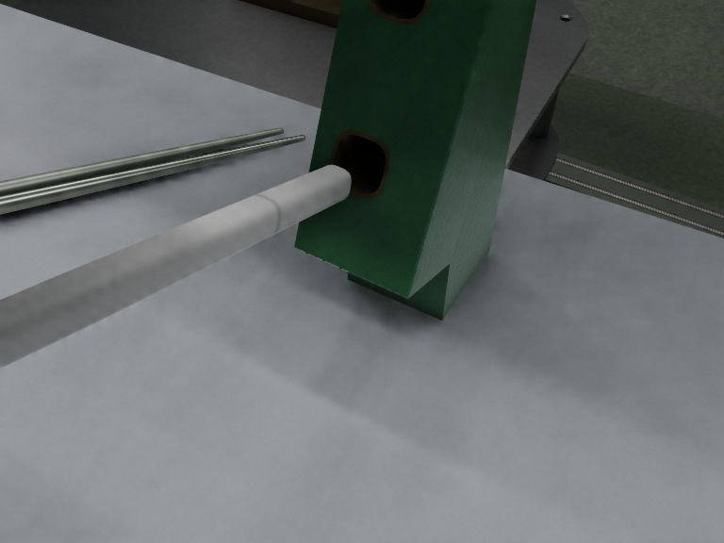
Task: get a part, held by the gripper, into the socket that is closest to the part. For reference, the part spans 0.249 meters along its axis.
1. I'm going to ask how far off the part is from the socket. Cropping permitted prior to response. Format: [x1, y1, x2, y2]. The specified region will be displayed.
[280, 100, 440, 260]
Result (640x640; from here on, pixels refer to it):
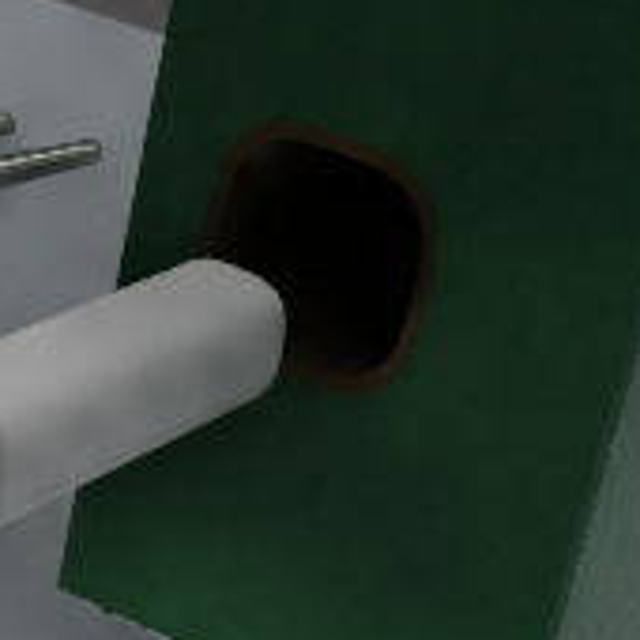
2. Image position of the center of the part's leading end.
[233, 325]
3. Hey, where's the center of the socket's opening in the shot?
[315, 258]
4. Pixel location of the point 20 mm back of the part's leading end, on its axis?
[15, 423]
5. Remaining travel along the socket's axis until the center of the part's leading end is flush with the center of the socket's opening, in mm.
4 mm
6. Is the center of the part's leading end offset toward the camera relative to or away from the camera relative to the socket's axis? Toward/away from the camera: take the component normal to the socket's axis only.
away
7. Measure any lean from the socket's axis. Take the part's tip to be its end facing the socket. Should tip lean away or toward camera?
away
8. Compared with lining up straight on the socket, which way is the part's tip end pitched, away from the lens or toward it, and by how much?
Toward the lens, 2°
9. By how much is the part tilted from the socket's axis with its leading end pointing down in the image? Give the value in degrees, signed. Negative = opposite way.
-1
